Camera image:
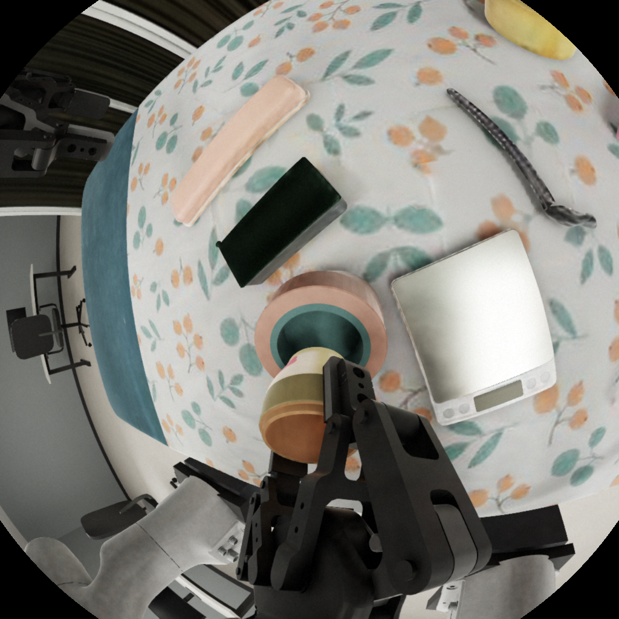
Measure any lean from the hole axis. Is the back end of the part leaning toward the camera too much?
No
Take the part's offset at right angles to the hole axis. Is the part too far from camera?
Yes
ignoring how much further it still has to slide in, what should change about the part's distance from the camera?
make it closer
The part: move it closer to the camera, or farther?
Closer
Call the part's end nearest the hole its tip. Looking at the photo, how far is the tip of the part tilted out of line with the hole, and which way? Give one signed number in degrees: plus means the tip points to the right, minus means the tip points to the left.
-2°
